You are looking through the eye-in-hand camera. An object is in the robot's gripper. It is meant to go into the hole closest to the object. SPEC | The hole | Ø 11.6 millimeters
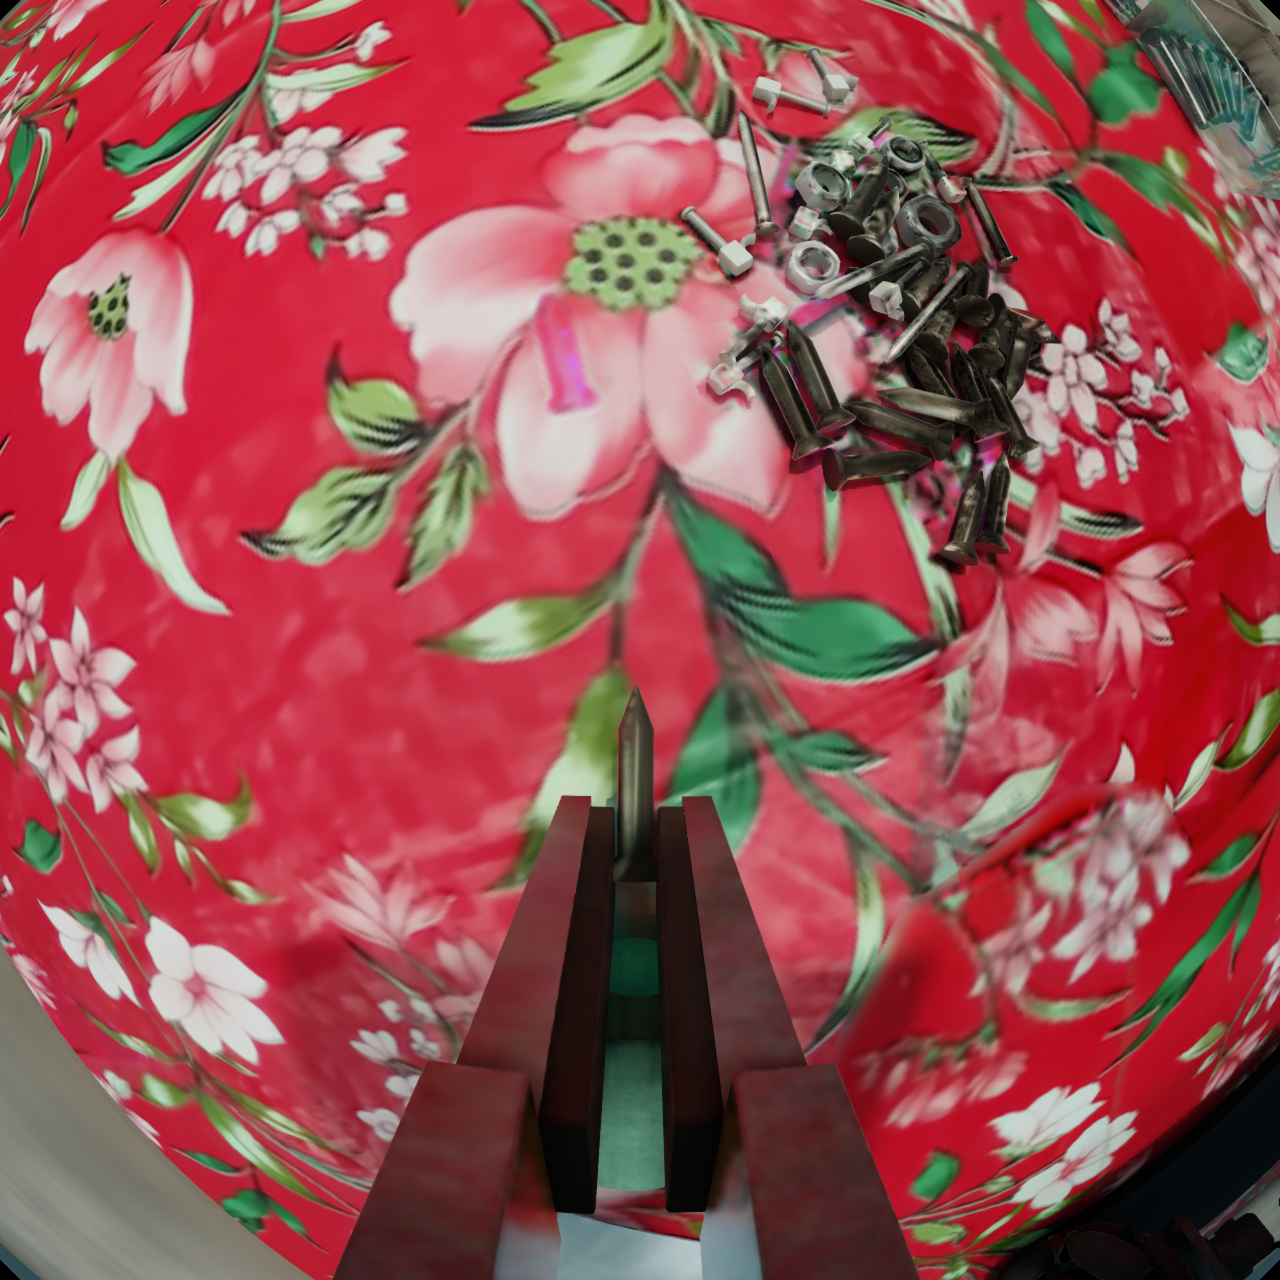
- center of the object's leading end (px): (635, 877)
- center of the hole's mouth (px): (635, 965)
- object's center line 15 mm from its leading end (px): (635, 758)
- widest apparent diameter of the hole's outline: 100 px
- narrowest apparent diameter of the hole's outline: 58 px
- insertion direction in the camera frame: [-0.02, 0.99, 0.13]
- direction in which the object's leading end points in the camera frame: [0.00, 0.97, -0.22]
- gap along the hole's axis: 7 mm
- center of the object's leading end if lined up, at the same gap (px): (636, 917)
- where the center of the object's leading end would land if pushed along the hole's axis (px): (635, 922)

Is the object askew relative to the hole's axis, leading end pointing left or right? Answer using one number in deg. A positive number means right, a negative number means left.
1

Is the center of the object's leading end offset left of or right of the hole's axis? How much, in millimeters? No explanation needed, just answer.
0 mm

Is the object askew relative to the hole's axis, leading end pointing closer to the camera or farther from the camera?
closer

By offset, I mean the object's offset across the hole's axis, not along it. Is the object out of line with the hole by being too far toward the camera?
No
